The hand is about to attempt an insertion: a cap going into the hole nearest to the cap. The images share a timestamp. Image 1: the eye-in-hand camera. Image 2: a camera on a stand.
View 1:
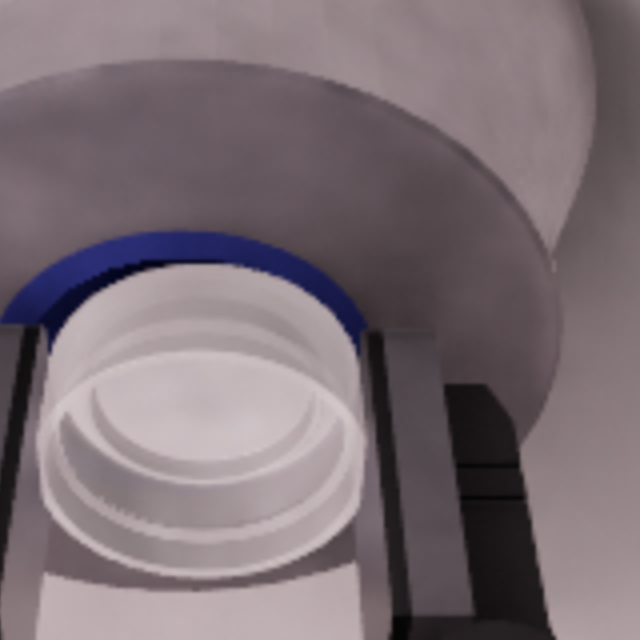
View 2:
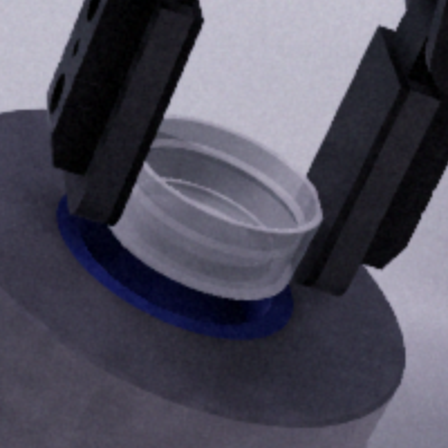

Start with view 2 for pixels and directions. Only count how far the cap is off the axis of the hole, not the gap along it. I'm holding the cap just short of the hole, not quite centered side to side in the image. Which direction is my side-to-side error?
Rightward.
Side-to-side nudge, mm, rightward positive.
-1.5 mm
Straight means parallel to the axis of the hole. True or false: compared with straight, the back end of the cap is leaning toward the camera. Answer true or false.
false
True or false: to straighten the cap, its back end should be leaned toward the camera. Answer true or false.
true
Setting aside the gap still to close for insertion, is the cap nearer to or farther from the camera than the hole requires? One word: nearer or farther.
farther
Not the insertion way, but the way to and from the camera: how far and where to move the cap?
2.6 mm closer to the camera
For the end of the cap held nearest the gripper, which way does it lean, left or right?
left
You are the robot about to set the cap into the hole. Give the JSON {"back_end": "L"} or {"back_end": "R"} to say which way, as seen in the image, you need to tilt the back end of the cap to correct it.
{"back_end": "R"}
